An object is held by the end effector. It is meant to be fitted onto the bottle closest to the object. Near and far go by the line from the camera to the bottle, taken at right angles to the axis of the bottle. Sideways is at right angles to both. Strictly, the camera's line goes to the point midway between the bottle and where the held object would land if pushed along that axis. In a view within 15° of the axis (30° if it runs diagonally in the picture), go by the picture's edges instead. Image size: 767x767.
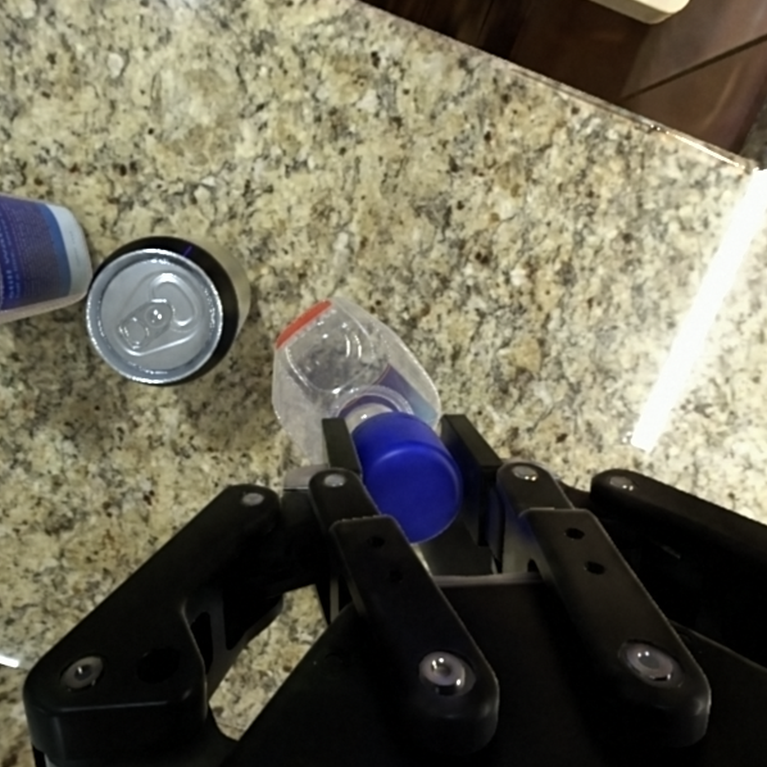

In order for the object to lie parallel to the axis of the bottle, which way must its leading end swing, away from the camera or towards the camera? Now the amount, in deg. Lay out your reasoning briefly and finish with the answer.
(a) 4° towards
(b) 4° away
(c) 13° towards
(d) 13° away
If it were straight, the object would be seen about 24° from end-on
It's seen about 28° from end-on
Its tail end leans 28 - 24 = 4° away from the camera, so its leading end points towards the camera
Final answer: b
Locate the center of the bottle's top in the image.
(379, 449)
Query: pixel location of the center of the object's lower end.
(391, 458)
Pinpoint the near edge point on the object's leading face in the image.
(369, 416)
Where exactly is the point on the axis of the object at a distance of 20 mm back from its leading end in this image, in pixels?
(407, 491)
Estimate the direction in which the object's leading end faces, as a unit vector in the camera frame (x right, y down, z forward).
[-0.05, -0.22, 0.97]
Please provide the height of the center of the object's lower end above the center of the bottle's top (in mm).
11.8 mm
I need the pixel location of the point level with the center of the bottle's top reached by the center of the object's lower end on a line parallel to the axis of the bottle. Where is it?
(384, 445)
